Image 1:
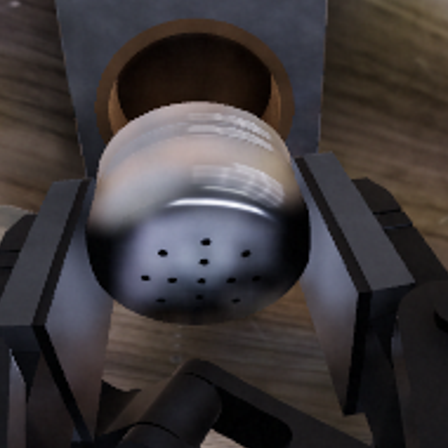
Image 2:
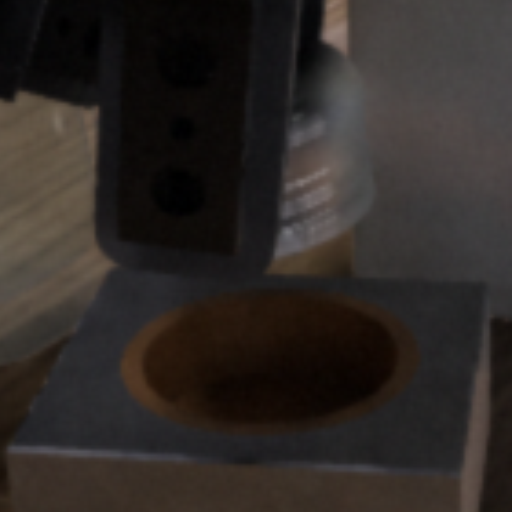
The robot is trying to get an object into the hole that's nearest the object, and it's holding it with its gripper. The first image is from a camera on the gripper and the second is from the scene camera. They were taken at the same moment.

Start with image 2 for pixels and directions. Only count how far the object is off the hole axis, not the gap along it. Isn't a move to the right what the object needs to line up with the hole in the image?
Yes
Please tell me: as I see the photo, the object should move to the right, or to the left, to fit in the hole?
To the right
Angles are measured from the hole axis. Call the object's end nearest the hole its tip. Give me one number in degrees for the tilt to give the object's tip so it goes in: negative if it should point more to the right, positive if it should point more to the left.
+7°
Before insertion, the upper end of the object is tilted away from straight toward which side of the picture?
Left
